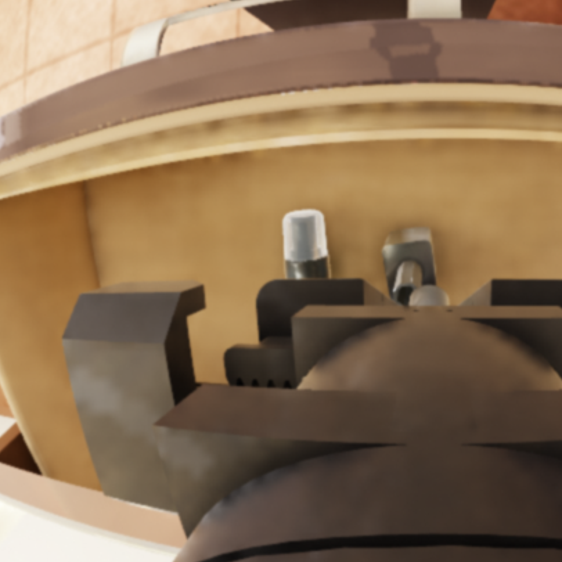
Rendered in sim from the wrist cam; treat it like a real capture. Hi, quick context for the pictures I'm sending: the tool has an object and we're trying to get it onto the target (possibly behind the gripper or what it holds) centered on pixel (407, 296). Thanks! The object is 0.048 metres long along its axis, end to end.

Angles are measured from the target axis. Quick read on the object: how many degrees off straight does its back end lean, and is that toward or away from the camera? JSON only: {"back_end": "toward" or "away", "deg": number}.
{"back_end": "away", "deg": 13}
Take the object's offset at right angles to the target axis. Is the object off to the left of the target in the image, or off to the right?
It's off to the right.
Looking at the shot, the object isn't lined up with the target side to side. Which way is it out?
Right
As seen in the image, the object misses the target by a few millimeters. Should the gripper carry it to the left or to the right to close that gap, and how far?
To the left, 9.9 mm
